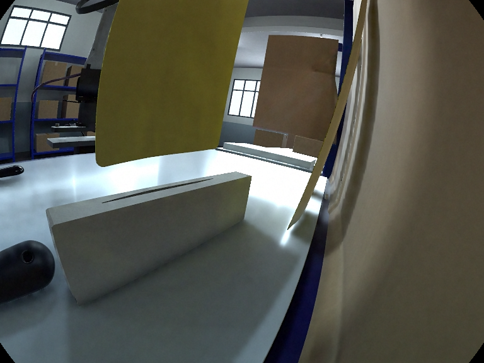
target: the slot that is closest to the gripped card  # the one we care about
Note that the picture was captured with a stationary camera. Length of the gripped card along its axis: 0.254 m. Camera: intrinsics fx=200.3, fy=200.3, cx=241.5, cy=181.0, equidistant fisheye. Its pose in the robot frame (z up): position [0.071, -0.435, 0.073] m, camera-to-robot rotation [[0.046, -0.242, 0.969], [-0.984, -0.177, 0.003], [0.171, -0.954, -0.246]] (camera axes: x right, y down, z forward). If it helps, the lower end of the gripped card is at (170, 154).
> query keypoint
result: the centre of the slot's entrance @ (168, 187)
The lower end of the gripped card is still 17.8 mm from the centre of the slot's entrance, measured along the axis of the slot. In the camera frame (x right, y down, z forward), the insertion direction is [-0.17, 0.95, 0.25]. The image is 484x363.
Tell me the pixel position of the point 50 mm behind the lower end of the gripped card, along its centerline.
(187, 49)
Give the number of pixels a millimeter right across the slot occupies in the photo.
1.9
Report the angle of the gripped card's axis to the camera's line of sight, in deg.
74°
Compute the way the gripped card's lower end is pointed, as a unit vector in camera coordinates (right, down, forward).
[-0.20, 0.92, 0.35]
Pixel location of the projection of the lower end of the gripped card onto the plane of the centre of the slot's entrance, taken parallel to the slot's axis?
(167, 190)
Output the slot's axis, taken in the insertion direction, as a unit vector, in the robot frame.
[0.00, 0.00, -1.00]
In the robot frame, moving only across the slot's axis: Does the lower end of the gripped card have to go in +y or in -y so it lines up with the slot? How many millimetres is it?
+y, 0.9 mm
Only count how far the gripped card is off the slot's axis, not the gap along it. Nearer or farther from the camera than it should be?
nearer
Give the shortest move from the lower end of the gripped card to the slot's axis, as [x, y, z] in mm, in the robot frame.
[4.1, 0.9, 0.0]
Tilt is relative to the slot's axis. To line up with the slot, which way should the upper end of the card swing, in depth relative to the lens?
Away from the lens
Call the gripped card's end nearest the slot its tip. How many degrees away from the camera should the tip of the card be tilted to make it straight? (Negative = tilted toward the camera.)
-6°
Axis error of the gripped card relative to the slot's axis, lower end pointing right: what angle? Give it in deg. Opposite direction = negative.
0
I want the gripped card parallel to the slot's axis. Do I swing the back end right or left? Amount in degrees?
0°
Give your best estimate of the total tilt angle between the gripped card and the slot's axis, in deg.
6°
